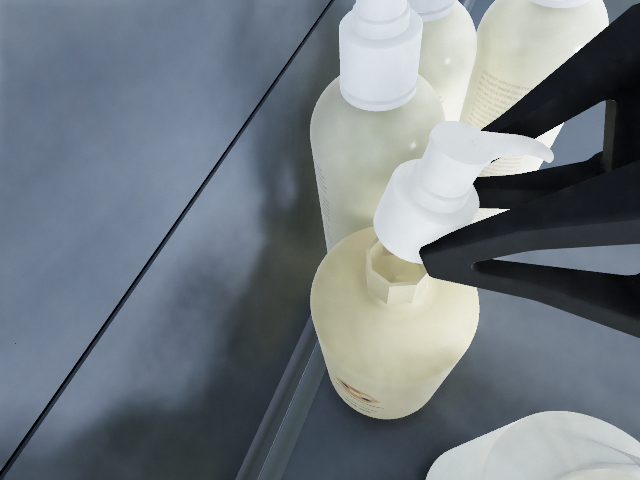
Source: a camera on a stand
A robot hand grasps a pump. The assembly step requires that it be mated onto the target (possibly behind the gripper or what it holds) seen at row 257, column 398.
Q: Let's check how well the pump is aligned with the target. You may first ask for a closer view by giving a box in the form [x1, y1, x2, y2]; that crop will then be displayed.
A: [310, 110, 530, 330]
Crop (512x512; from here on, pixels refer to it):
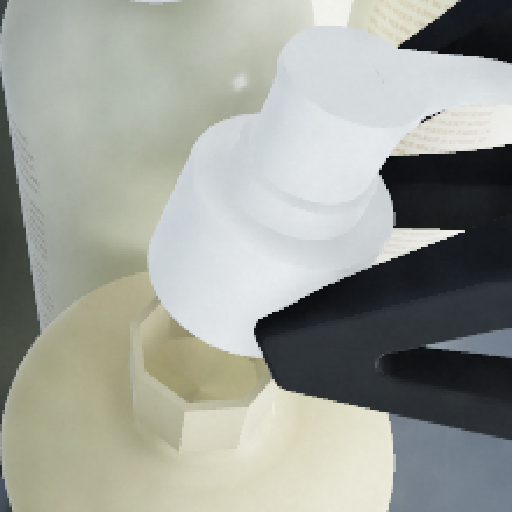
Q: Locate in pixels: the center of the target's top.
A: x=206, y=343
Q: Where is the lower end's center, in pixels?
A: x=242, y=275
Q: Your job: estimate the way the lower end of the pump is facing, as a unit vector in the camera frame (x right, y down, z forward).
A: [-0.15, 0.57, 0.81]
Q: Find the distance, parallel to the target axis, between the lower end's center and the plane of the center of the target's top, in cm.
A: 0.66 cm
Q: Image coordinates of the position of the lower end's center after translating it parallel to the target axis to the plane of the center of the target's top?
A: x=237, y=297
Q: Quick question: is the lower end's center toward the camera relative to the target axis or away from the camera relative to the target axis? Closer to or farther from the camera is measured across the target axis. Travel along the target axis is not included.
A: away
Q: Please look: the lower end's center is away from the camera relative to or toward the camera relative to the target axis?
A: away
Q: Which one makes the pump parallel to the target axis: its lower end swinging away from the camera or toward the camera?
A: away
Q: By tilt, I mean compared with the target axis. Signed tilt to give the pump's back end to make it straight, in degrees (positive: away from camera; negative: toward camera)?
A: -7°
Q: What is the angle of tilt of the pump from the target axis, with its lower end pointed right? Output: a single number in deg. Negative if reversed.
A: -12
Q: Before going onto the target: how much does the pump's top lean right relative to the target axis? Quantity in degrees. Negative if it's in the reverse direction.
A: 12
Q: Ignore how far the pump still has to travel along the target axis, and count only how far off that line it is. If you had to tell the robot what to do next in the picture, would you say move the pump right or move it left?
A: I'd say move it left.
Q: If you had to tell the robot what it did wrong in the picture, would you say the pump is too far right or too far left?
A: I'd say it's too far right.
